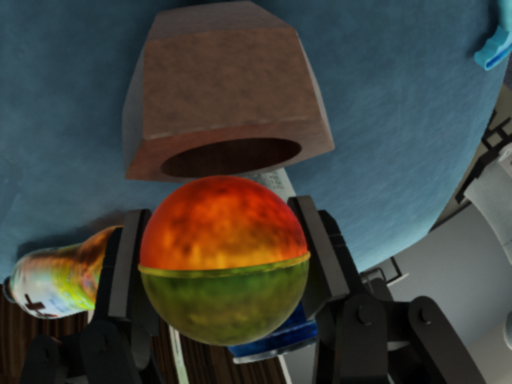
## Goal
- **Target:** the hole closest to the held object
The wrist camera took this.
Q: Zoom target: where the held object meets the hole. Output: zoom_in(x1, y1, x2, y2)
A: zoom_in(30, 70, 330, 370)
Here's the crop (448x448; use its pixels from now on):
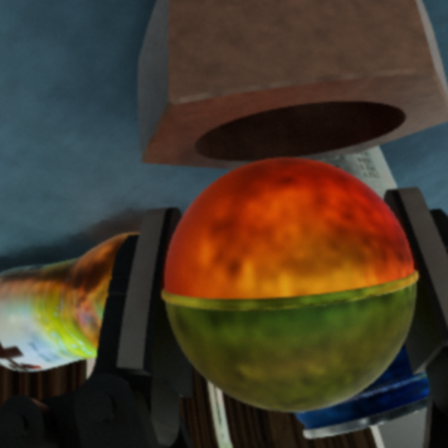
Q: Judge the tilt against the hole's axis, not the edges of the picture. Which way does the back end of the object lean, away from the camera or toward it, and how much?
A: Toward the camera, 4 degrees.
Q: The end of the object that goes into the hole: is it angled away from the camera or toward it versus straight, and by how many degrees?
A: Away from the camera, 4°
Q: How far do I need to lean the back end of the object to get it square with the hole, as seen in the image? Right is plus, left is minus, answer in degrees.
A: 5°
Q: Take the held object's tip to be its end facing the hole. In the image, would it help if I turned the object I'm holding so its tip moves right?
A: No
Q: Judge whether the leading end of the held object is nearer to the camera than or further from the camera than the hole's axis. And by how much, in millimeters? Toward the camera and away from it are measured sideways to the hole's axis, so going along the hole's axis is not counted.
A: 4.0 mm nearer
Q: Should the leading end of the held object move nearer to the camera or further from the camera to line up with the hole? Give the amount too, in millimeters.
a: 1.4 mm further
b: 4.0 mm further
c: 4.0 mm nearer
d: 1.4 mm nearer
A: b
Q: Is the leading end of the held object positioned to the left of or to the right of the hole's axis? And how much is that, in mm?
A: 4.8 mm left
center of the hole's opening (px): [300, 137]
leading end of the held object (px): [281, 161]
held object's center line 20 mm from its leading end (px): [287, 261]
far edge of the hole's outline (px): [301, 156]
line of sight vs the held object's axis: 76 deg
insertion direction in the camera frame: [-0.16, -0.98, 0.09]
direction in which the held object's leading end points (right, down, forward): [-0.09, -0.98, 0.17]
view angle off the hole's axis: 77 deg
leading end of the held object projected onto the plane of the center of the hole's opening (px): [277, 136]
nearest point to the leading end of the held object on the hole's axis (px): [304, 161]
